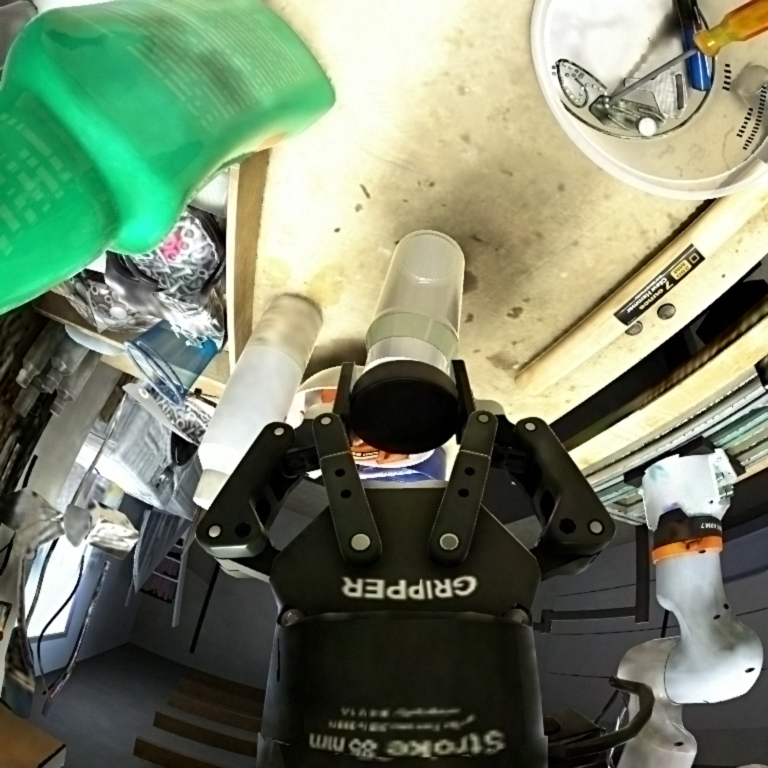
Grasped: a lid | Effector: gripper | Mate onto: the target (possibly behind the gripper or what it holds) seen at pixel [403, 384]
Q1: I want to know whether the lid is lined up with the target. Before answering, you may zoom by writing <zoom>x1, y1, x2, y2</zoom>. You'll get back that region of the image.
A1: <zoom>310, 310, 510, 510</zoom>
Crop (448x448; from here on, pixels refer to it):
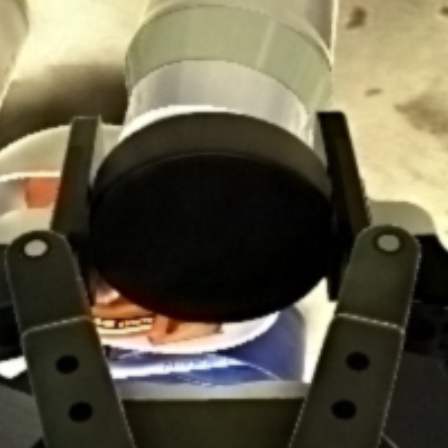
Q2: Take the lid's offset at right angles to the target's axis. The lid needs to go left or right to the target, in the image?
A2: Left
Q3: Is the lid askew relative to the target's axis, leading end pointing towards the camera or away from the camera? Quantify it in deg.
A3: Away, 14°
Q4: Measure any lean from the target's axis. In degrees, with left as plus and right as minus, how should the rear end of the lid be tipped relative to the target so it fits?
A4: +7°
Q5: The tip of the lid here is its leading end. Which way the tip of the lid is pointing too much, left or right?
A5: It points too much to the left.
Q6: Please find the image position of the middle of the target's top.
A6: (210, 167)
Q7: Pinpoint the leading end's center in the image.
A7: (212, 207)
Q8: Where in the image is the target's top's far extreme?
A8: (200, 217)
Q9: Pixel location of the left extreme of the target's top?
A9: (115, 147)
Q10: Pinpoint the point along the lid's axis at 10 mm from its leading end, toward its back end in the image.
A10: (211, 242)
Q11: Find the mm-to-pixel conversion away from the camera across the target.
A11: 2.7
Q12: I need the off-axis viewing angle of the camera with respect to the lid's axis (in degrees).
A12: 44°
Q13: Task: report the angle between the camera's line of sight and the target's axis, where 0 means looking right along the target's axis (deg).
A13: 55°
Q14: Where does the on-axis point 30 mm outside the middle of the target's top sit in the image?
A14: (183, 291)
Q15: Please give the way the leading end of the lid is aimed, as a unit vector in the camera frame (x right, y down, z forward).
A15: [0.06, -0.66, 0.75]
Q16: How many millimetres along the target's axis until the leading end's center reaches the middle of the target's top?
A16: 9.5 mm
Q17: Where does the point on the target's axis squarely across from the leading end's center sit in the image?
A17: (202, 204)
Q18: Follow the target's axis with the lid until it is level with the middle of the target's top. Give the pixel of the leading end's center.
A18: (220, 169)
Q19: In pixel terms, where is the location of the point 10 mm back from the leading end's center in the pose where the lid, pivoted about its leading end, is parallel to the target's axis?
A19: (204, 248)
